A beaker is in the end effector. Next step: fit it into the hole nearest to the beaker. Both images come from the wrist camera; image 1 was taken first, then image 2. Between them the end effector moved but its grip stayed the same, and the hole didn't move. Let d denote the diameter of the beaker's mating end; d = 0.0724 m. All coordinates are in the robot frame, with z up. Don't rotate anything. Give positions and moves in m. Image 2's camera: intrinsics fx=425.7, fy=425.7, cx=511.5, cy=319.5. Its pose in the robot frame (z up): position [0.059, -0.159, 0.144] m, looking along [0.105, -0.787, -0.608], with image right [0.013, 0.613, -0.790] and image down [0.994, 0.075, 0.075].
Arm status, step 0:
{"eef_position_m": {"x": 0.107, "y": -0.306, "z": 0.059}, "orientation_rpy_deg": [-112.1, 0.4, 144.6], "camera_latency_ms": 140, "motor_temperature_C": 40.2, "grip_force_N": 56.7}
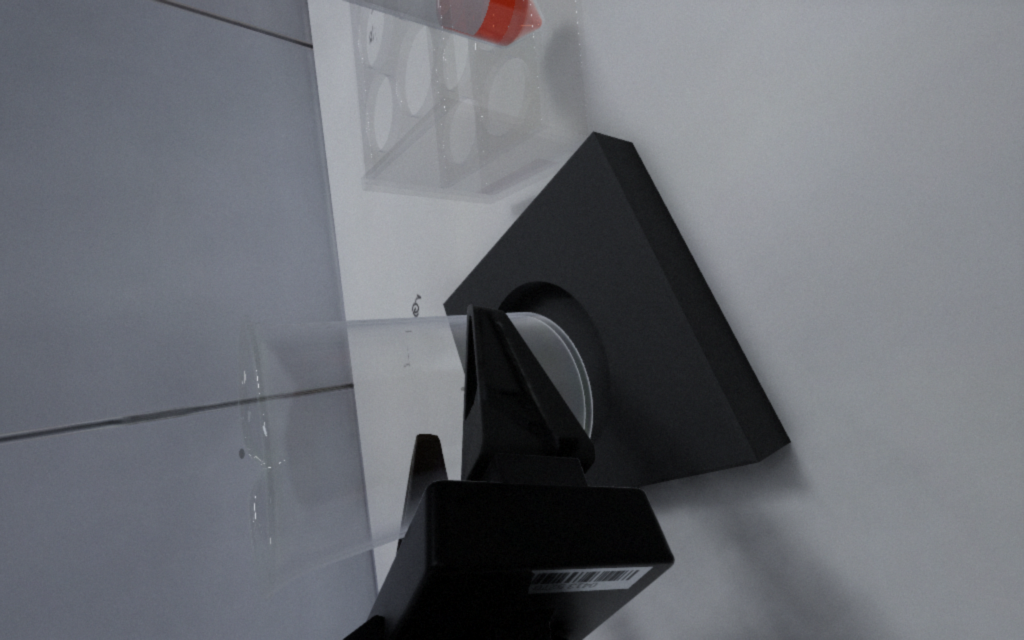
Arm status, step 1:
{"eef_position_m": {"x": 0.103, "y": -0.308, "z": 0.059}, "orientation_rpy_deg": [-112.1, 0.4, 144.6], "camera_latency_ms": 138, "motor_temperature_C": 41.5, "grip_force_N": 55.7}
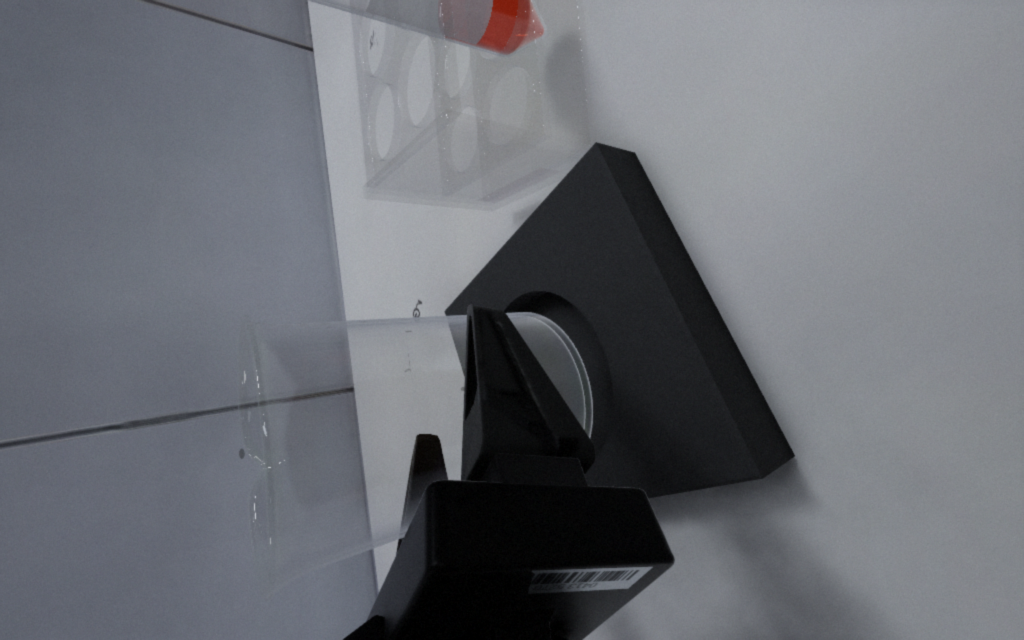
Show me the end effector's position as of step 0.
{"x": 0.107, "y": -0.306, "z": 0.059}

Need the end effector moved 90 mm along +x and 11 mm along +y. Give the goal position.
{"x": 0.193, "y": -0.297, "z": 0.059}
